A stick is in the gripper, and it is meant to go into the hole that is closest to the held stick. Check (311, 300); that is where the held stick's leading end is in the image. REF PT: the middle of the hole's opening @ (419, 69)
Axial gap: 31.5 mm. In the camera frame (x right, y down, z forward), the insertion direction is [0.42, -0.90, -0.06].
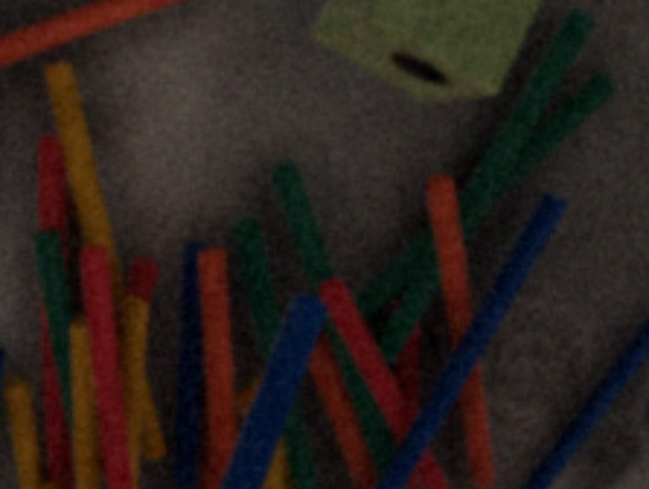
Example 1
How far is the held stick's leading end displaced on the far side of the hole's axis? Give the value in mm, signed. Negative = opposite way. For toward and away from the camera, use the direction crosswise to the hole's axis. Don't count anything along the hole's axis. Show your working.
Leading end at (311, 300), hole at (419, 69)
Gap along the axis ≈ 31.5 mm
Pushed straight in, it lands at (413, 86)
Its miss has a component of 18.5 px away from the camera
Scale that way ≈ 1.95 px/mm
Offset = 18.5 / 1.95 = 9.5 mm
Answer: 9.5
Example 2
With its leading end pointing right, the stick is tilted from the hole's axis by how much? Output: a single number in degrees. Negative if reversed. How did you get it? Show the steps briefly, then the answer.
Leading end at (311, 300)
20 mm back along its center line: (258, 440)
If it were straight, that would be at (247, 439)
The difference has a component of 10.4 px right
At about 7.83 px/mm, that's 10.4 / 7.83 = 1.3 mm
Its tail end leans asin(1.3 / 20) = 4° that way, so its leading end points left
Answer: -4
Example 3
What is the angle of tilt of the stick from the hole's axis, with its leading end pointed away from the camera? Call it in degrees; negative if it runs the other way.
22
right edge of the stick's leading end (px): (329, 307)
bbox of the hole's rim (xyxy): [391, 54, 446, 83]
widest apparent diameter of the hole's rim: 60 px
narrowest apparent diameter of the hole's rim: 16 px
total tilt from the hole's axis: 22°
